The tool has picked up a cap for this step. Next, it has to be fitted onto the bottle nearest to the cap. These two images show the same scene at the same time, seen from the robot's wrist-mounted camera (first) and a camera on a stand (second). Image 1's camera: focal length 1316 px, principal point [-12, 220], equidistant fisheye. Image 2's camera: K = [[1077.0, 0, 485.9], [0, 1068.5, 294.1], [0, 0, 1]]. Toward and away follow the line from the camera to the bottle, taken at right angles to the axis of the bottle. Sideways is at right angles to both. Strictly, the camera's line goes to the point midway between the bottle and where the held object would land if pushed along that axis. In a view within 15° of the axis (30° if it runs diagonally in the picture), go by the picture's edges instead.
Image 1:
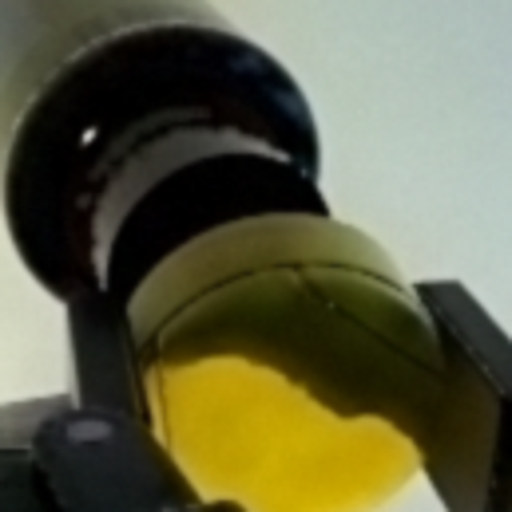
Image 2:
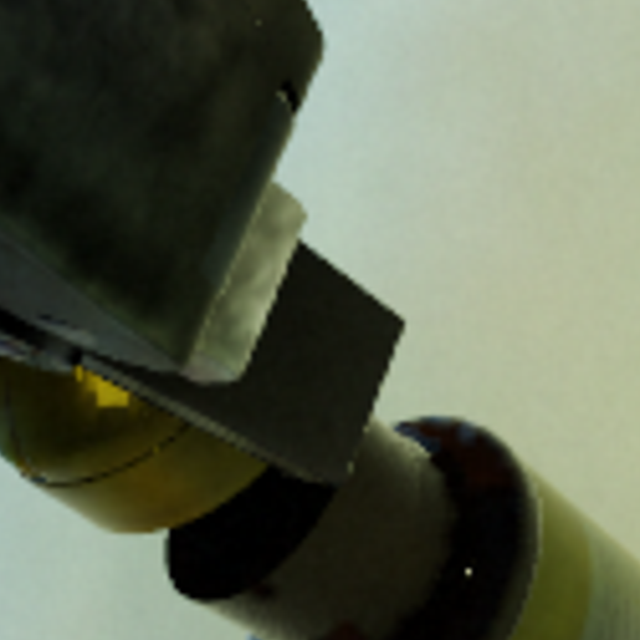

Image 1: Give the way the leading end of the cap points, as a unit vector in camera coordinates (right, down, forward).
[-0.02, -0.52, 0.85]

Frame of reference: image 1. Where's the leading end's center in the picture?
[267, 344]

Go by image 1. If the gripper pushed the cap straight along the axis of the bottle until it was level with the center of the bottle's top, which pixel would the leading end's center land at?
[237, 299]

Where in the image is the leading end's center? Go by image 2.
[200, 395]

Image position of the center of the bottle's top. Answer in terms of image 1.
[222, 263]

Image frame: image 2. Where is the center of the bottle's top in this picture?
[255, 483]

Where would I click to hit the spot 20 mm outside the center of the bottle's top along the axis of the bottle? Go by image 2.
[134, 402]

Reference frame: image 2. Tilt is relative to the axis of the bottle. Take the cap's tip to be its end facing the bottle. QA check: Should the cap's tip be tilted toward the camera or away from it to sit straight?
The tip should be tilted 8° toward the camera.

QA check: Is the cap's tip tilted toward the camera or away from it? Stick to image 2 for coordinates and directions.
The tip is tilted 8° away from the camera.

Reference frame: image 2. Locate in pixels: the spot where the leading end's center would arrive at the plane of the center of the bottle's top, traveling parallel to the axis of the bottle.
[266, 442]

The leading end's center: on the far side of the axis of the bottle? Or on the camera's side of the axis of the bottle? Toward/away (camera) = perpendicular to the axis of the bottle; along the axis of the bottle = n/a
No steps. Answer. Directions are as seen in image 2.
far side

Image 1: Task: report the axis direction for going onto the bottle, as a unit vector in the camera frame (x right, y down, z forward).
[-0.17, -0.44, 0.88]

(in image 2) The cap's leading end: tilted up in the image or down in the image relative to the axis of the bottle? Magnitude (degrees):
down, 7°

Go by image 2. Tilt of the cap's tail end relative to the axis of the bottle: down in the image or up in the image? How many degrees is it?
up, 7°

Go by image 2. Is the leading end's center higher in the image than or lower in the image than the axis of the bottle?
higher

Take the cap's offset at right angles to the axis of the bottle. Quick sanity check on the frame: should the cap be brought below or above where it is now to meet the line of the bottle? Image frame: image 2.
Below

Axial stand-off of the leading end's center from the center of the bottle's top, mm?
11.8 mm
